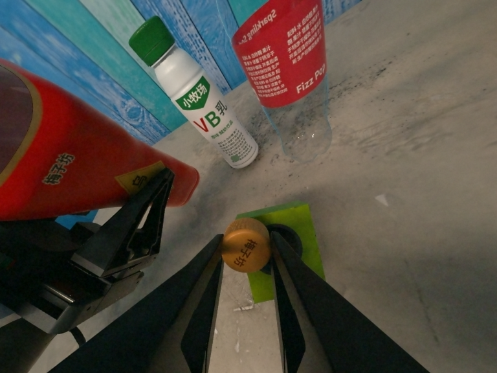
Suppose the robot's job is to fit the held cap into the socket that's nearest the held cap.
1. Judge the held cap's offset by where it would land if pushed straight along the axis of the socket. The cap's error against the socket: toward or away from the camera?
Toward
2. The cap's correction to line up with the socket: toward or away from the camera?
Away
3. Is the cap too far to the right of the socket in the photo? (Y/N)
N
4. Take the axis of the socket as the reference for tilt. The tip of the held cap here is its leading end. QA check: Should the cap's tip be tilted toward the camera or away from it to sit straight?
The tip should be tilted 13° away from the camera.
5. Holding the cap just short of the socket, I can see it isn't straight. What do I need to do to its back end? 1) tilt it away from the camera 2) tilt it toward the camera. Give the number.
2
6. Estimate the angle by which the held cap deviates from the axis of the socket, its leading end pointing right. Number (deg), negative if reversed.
+3
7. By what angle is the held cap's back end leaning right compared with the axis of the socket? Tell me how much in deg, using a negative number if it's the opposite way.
-3
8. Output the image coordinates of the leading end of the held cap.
[246, 237]
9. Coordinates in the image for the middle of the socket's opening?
[276, 249]
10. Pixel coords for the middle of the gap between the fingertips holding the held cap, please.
[246, 240]
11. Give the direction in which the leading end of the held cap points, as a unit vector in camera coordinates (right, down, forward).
[0.02, -0.25, 0.97]
